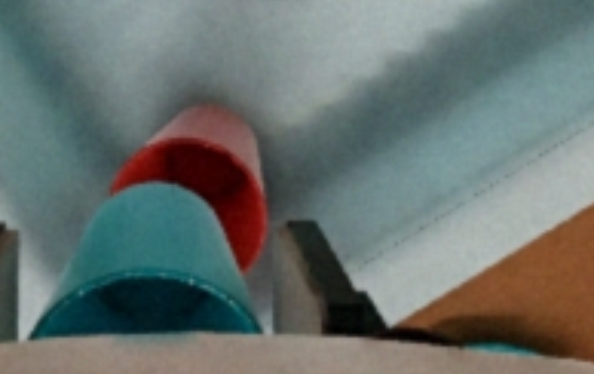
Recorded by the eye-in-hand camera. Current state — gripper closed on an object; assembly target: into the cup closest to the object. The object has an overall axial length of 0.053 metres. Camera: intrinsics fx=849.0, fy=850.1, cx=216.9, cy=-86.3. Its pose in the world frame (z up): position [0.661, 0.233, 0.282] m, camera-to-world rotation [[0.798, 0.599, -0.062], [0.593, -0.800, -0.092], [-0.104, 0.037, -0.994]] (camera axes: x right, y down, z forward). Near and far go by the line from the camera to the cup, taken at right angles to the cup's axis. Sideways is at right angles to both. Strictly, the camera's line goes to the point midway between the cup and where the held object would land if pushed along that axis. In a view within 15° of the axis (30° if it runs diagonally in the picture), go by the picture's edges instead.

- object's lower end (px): (154, 252)
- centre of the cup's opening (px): (186, 217)
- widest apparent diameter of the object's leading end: 145 px
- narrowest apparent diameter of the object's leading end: 141 px
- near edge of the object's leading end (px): (179, 185)
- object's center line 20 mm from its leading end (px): (152, 297)
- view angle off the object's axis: 24°
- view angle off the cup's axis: 23°
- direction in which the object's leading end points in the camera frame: [-0.05, -0.04, 1.00]
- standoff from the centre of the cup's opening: 36.1 mm
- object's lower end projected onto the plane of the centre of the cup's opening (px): (179, 192)
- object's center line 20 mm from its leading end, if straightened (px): (136, 297)
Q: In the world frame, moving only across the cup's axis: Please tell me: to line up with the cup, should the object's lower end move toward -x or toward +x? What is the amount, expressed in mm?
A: +x, 5.3 mm
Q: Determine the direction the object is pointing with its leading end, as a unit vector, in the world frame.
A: [-0.12, -0.09, -0.99]
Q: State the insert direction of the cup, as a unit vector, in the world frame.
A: [0.00, 0.00, -1.00]
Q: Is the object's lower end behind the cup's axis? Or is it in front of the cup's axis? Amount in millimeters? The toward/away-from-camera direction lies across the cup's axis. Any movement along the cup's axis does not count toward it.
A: in front, 5.6 mm
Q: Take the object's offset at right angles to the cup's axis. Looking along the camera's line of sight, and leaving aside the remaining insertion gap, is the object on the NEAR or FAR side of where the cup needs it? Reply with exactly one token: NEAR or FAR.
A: NEAR
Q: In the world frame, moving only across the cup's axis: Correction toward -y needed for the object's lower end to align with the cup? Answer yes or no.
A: yes
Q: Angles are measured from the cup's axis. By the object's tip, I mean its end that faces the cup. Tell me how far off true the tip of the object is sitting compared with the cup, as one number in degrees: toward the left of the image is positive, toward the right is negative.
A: 8°
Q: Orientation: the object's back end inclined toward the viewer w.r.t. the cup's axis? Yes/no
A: yes
